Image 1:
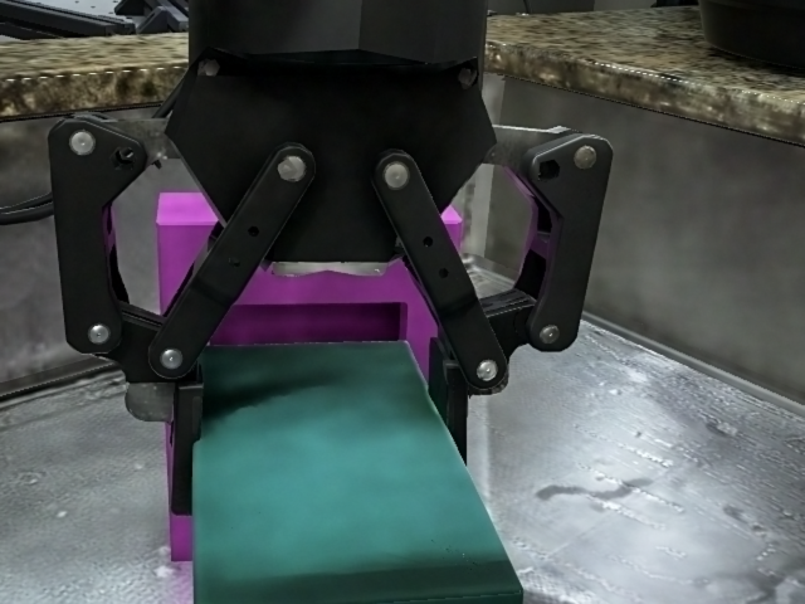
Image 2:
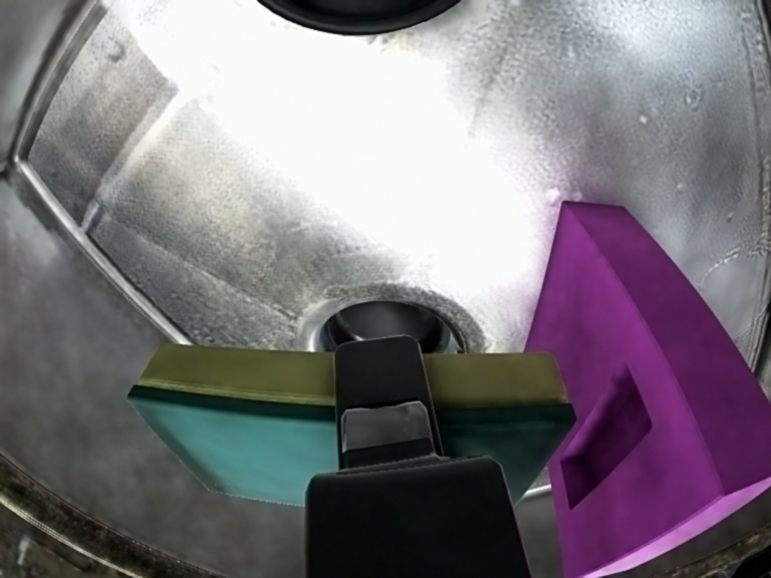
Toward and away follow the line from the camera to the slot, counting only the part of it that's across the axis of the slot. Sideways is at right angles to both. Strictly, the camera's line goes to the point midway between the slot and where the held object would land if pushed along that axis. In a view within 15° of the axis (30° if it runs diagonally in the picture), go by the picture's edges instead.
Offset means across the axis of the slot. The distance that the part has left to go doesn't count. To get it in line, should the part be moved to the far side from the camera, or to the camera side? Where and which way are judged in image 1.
To the camera side, 1 mm.
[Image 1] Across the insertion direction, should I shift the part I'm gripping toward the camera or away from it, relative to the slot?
I should shift it toward the camera.
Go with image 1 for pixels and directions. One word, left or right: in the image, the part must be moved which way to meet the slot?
right
